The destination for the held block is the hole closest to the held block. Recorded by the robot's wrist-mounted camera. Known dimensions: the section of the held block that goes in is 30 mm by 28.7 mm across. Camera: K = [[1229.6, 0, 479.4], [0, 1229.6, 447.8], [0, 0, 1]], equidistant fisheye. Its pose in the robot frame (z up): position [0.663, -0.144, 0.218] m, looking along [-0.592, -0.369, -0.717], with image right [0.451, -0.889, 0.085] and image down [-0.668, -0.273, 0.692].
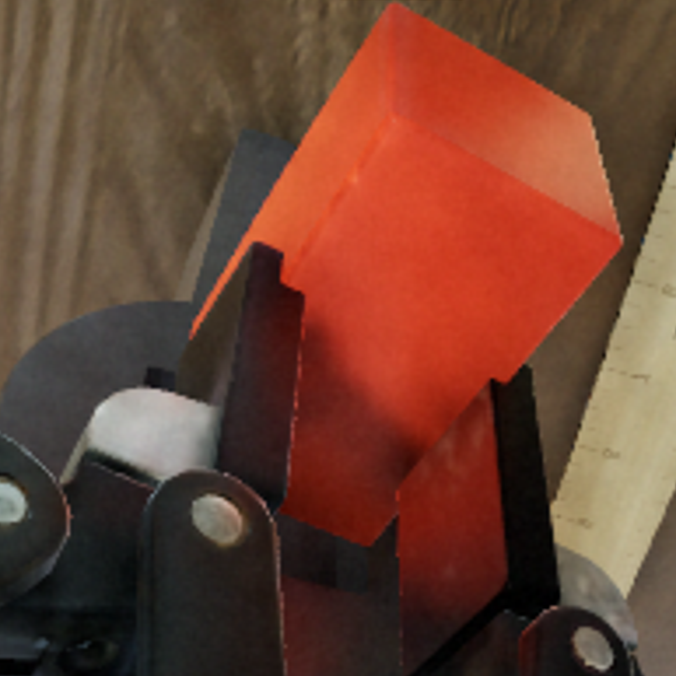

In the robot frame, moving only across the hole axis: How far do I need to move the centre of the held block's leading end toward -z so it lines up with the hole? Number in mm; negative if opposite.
0

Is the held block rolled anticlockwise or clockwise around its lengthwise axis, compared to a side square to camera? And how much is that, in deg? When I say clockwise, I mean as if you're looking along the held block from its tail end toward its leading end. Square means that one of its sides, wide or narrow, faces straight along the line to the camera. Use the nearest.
Anticlockwise, 21°

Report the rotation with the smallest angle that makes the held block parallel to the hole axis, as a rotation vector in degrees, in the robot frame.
[0, 1, 7]

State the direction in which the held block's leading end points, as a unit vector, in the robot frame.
[-0.99, 0.13, -0.02]

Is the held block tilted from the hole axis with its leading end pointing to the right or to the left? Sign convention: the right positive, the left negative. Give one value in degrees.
-8

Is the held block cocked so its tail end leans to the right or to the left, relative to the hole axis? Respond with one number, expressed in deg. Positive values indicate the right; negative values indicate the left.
+8

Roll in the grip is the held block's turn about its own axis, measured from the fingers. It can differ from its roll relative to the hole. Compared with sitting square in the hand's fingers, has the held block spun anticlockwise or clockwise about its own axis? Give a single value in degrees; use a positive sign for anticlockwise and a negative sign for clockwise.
-1

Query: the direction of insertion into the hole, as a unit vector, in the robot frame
[-1.00, 0.00, 0.00]

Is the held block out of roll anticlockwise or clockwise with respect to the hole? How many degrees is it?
Clockwise, 2°
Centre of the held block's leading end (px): (276, 434)
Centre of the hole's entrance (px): (251, 475)
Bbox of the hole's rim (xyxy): [120, 364, 368, 596]
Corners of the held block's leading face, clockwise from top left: (191, 324), (370, 405), (368, 551), (164, 469)
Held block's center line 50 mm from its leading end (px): (484, 164)
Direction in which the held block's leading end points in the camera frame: [-0.56, 0.61, 0.56]
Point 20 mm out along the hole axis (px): (303, 375)
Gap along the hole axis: 9 mm
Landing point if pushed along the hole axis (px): (255, 476)
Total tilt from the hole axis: 8°
